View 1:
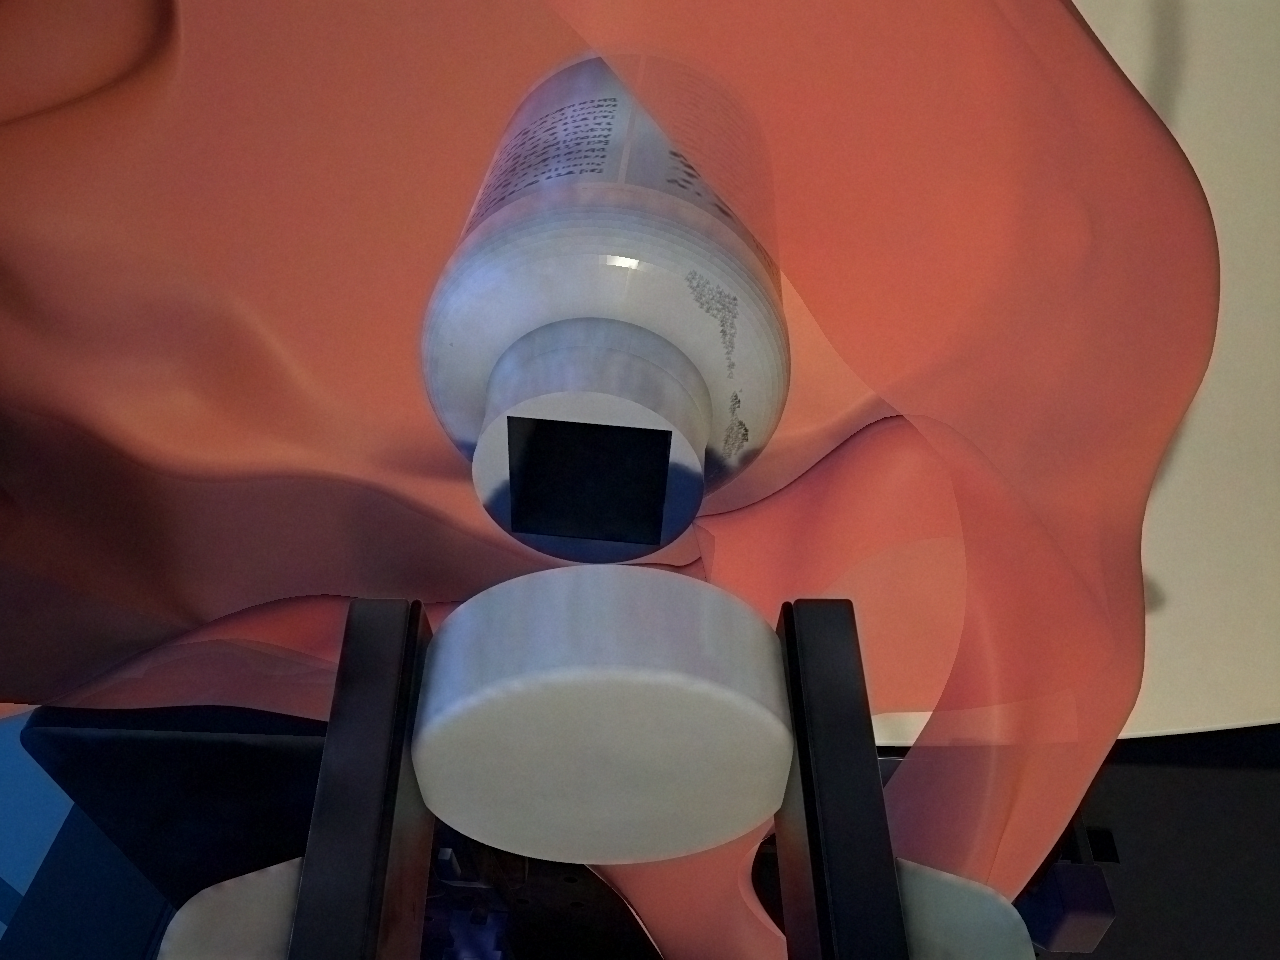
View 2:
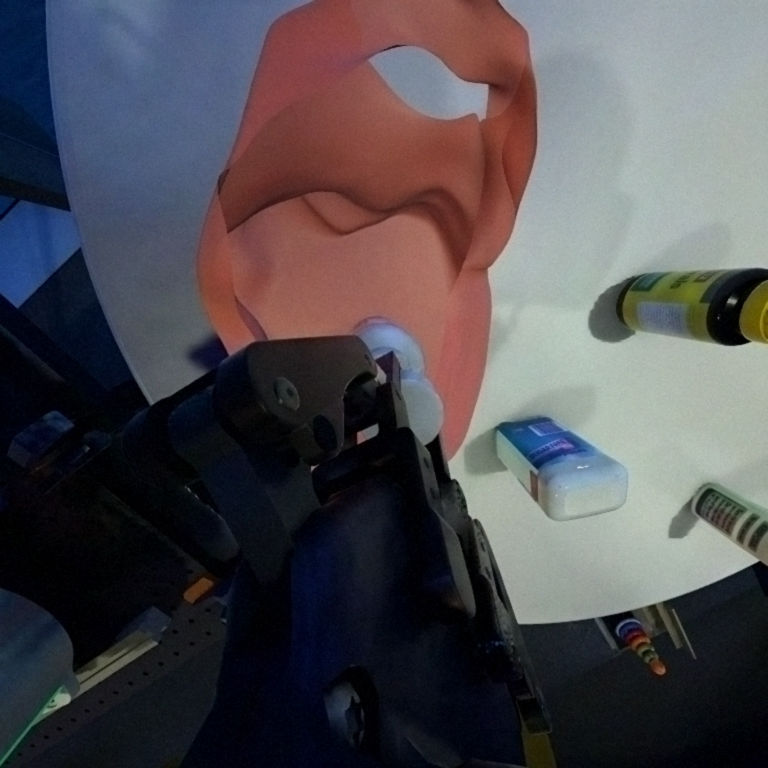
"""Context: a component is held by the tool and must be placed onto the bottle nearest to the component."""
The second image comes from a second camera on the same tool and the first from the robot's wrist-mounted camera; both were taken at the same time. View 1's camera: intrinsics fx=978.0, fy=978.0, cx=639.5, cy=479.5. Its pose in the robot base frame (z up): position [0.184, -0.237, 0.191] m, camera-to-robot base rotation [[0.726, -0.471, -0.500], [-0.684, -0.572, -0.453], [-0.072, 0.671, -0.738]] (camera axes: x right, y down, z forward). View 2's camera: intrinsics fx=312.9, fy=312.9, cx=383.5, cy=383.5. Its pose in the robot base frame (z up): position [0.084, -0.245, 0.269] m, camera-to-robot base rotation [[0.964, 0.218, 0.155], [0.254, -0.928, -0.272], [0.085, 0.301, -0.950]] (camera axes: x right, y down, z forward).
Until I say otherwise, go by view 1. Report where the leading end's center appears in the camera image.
(606, 680)
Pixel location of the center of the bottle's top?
(587, 484)
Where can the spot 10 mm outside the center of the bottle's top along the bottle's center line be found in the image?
(578, 538)
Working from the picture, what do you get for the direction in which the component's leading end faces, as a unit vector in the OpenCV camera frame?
[-0.01, -0.71, 0.71]
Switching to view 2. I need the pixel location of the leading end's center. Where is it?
(398, 407)
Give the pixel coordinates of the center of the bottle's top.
(386, 379)
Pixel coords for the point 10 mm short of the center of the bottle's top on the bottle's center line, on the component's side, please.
(388, 384)
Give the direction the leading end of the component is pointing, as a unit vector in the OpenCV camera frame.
[-0.09, -0.39, 0.92]
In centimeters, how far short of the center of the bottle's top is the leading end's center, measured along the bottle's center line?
3.13 cm
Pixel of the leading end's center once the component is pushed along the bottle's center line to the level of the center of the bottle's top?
(391, 387)
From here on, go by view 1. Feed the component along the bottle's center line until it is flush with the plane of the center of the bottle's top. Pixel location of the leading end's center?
(629, 487)
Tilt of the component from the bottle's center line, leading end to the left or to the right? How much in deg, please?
Left, 5°
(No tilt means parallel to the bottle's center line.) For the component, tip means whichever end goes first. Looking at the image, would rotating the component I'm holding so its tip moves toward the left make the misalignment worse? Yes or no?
Yes
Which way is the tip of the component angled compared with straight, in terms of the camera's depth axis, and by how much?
Toward the camera, 2°
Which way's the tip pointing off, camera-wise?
Toward the camera.
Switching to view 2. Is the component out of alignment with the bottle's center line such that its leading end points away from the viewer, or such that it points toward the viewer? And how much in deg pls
Toward, 5°
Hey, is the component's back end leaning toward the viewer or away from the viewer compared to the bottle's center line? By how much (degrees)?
Away, 5°
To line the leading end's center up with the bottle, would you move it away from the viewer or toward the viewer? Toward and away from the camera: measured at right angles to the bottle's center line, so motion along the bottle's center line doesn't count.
Toward
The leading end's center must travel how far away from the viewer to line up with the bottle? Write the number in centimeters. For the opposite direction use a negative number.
-0.55
